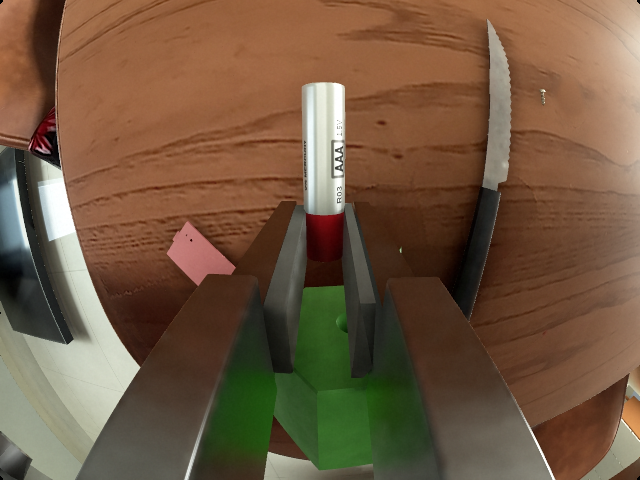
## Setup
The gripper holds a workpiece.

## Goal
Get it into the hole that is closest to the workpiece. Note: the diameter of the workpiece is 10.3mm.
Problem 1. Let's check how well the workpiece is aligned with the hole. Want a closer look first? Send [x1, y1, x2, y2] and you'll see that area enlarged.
[180, 70, 470, 360]
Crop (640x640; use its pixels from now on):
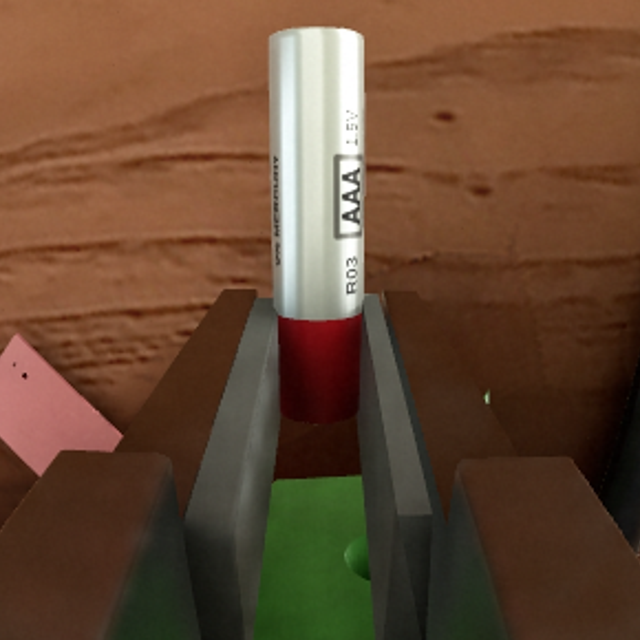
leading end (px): (318, 416)
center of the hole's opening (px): (398, 556)
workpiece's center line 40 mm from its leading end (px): (316, 73)
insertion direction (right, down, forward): [0.01, 0.96, 0.27]
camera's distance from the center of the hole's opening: 7.5 cm
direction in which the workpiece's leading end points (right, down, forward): [0.01, 0.94, 0.35]
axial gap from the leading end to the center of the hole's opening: 15.9 mm
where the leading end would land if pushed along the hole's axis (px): (319, 529)

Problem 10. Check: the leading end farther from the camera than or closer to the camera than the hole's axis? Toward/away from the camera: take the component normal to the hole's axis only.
farther

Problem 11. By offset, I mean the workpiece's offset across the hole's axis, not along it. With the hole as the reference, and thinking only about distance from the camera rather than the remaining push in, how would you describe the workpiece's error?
Further from the camera than the target

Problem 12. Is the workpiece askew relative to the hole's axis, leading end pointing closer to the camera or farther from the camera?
farther

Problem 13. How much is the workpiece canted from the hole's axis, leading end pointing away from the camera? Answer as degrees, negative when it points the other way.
5
